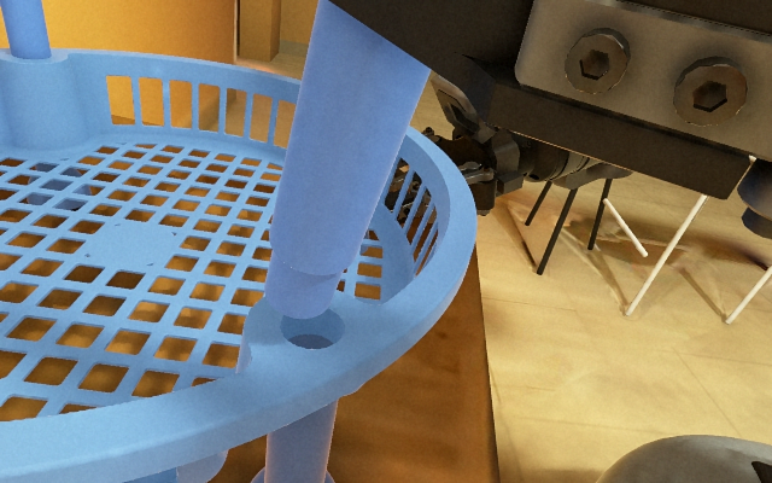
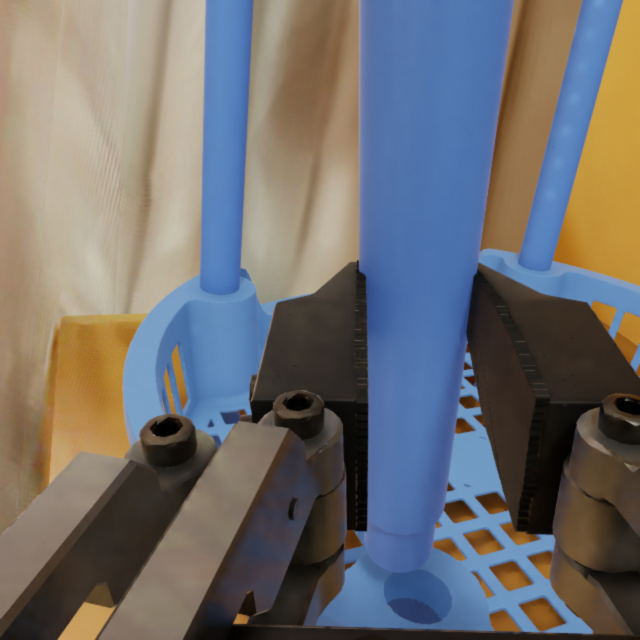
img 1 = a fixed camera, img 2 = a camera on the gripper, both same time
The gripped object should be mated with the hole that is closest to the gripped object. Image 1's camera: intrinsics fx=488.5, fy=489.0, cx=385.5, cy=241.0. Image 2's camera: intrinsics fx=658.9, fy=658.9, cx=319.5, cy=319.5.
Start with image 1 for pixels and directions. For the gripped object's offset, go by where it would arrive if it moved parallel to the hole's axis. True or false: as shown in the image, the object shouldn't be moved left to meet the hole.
True

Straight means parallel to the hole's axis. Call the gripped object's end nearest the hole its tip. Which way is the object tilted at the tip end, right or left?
Left

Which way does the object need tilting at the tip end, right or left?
Right

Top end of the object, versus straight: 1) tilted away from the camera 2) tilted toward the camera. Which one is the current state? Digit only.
2

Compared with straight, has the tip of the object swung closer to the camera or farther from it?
farther

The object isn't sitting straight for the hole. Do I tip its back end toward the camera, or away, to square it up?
Away

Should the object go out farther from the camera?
Yes
